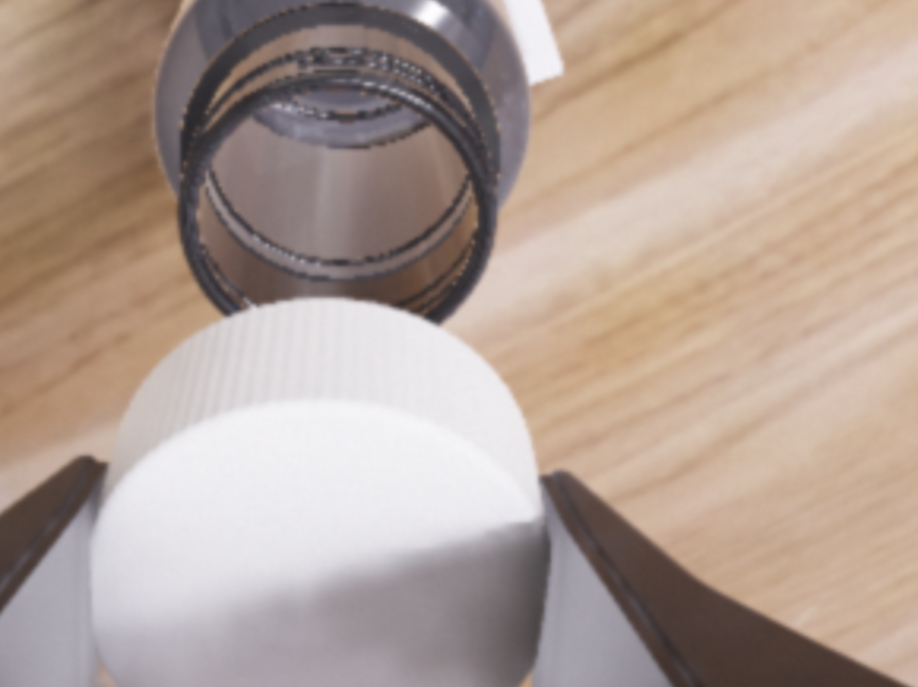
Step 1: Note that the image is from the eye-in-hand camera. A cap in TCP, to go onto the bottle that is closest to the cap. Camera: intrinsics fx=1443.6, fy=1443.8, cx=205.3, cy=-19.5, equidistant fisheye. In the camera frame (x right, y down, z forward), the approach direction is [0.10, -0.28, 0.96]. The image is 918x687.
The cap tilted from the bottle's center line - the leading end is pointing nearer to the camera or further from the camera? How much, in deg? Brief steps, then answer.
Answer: Leading end at [322, 486]
10 mm back along its center line: [319, 549]
If it were straight, that would be at [318, 556]
The difference has a component of 7.0 px nearer to the camera
At about 9.28 px/mm, that's 7.0 / 9.28 = 0.8 mm
Its tail end leans asin(0.8 / 10) = 5° that way, so its leading end points further from the camera
So: Further, 5°

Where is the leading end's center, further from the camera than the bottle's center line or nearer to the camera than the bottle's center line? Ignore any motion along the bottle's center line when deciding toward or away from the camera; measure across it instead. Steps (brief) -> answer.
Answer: Leading end at [322, 486], bottle at [336, 225]
Gap along the axis ≈ 29.4 mm
Pushed straight on, it lands at [331, 323]
Its miss has a component of 98.5 px further from the camera
Scale that way ≈ 8.44 px/mm
Offset = 98.5 / 8.44 = 11.7 mm
So: Further
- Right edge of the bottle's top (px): [499, 231]
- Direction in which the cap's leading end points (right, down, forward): [0.10, -0.20, 0.97]
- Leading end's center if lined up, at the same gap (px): [329, 376]
